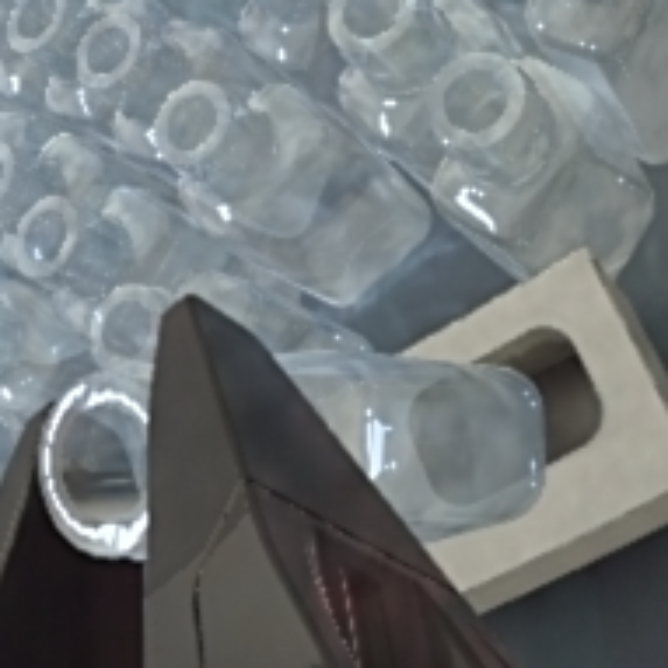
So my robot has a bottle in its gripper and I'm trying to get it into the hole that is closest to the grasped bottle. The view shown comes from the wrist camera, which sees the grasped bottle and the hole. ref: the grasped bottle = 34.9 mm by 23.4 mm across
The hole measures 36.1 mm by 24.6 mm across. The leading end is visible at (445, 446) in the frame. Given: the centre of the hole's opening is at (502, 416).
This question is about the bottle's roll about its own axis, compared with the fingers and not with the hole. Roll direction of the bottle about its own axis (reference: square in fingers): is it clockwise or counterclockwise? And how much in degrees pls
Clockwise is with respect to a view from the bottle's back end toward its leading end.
clockwise, 29°

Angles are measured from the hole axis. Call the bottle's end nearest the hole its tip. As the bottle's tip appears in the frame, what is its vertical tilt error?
Tip tilted up

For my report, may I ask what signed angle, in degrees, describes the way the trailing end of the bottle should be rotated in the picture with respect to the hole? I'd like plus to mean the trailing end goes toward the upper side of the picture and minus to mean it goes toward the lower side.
+9°

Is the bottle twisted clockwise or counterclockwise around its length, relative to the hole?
clockwise

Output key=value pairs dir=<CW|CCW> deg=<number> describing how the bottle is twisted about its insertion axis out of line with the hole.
dir=CW deg=26

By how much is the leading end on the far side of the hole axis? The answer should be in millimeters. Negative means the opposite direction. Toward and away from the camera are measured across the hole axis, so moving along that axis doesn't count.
-3.2

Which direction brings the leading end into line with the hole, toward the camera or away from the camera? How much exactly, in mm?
away, 3.2 mm

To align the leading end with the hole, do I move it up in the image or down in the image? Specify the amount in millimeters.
up, 8.3 mm

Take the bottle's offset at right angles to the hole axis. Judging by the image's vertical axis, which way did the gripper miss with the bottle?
Down

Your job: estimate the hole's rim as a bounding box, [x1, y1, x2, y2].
[407, 327, 603, 505]

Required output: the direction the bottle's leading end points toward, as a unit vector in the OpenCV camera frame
[0.63, 0.10, 0.77]

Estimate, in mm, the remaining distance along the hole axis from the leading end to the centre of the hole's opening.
30.3 mm

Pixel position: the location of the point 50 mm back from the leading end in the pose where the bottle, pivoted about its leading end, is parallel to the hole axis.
(299, 398)

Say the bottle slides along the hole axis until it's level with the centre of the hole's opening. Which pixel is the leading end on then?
(501, 464)
